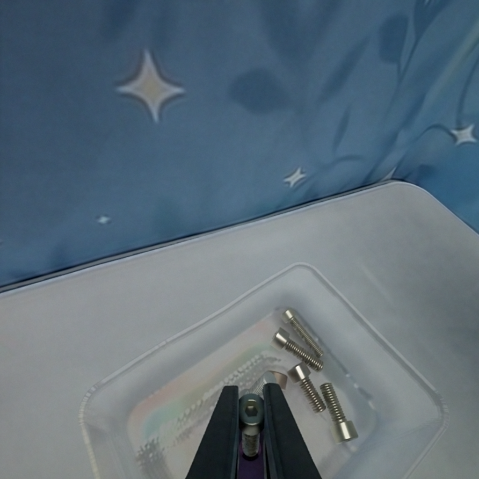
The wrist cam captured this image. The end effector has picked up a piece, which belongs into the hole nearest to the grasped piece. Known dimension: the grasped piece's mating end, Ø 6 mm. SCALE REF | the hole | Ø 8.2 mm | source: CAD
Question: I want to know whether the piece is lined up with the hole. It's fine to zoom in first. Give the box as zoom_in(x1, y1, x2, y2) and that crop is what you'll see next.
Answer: zoom_in(200, 379, 300, 479)
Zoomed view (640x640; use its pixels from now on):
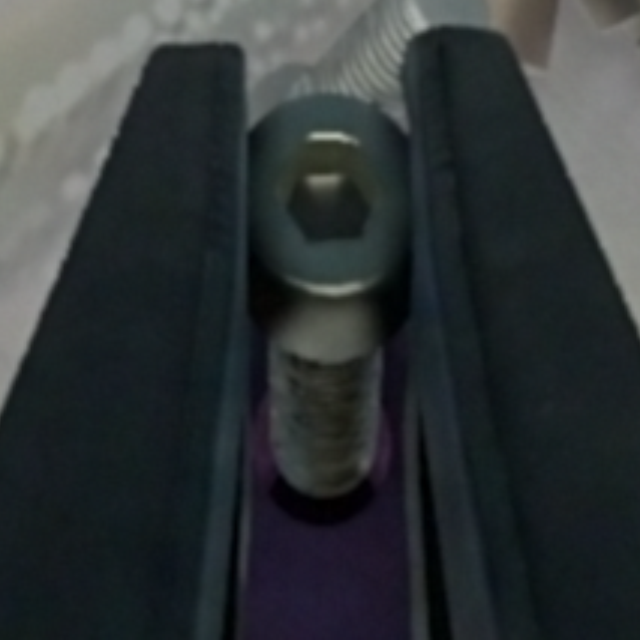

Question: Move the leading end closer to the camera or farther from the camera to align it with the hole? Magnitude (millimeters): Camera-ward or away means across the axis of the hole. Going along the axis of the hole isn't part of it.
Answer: 2 mm farther

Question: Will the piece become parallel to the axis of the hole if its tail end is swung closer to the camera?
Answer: Yes

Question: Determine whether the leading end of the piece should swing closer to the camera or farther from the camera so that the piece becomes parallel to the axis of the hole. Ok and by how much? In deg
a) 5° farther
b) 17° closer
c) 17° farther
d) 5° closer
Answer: a

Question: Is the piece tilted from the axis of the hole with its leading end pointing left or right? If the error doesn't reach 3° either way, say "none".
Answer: none

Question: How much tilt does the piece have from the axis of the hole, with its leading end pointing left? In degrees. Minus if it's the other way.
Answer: 1
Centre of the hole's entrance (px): [320, 441]
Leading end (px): [323, 439]
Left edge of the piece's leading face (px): [270, 438]
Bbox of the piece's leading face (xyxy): [270, 379, 376, 502]
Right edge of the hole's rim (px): [389, 441]
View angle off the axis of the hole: 16°
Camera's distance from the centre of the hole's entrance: 13.2 cm
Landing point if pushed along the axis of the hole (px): [324, 481]
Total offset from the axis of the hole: 2 mm
